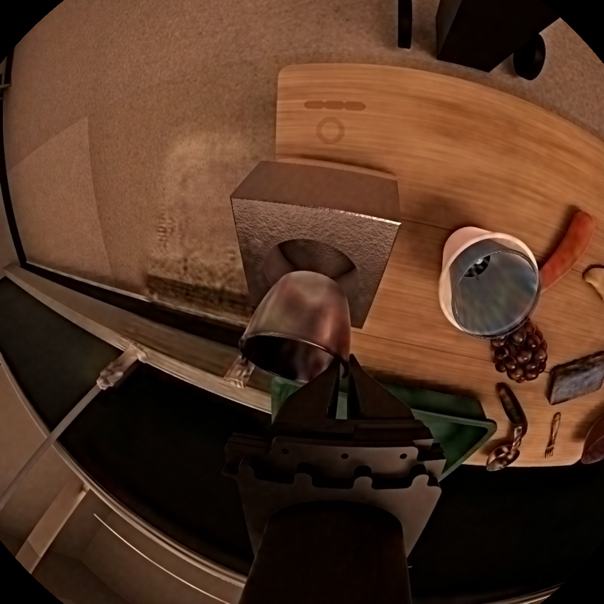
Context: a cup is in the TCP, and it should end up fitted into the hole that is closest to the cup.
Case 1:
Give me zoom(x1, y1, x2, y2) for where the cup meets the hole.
zoom(200, 210, 400, 410)
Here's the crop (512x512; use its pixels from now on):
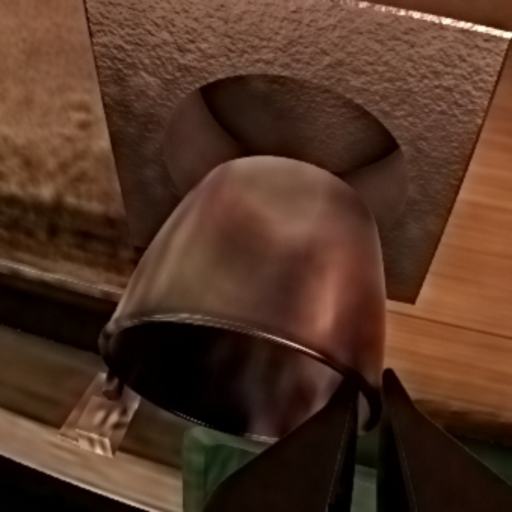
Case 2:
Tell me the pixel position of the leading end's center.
[286, 214]
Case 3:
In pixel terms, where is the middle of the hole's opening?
[282, 173]
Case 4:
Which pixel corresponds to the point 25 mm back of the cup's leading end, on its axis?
[266, 285]
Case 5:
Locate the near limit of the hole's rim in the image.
[308, 80]
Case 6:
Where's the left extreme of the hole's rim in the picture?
[162, 139]
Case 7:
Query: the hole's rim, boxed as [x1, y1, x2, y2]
[162, 73, 409, 249]
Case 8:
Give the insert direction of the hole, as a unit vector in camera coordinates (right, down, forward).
[0.24, -0.78, 0.58]
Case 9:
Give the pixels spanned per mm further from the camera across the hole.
2.3
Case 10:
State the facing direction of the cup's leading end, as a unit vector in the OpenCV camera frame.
[0.24, -0.79, 0.56]
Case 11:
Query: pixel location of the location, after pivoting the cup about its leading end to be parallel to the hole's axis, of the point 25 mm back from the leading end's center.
[266, 284]
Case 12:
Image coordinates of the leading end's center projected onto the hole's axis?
[279, 186]
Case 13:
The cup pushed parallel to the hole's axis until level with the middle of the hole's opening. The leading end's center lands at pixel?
[289, 201]
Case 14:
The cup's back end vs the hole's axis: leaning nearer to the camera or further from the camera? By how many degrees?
1° further
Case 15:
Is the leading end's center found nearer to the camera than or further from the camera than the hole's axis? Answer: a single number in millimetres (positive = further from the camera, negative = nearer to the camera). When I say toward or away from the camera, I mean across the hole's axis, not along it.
+11
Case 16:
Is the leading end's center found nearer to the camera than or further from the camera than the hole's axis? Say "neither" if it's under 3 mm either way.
further
